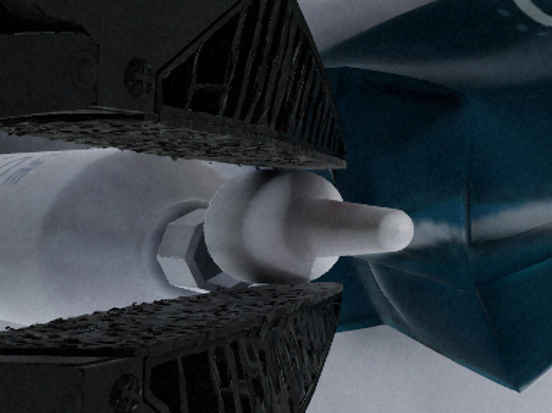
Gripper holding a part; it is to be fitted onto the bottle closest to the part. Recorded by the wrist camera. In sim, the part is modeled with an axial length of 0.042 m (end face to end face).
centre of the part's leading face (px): (257, 225)
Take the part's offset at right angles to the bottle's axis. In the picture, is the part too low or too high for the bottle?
It's too high in the picture.
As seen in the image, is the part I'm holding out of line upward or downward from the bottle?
upward
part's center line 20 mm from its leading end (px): (318, 227)
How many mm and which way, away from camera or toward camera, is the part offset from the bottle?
2.8 mm away from the camera.
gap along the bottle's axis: 3.6 mm
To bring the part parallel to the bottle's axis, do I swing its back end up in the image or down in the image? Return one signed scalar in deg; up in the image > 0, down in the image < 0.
-1
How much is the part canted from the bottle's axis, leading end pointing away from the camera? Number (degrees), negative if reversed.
-1
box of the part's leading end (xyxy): [201, 169, 309, 282]
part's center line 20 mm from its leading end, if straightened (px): (317, 228)
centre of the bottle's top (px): (228, 253)
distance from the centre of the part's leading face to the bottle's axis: 5.7 mm
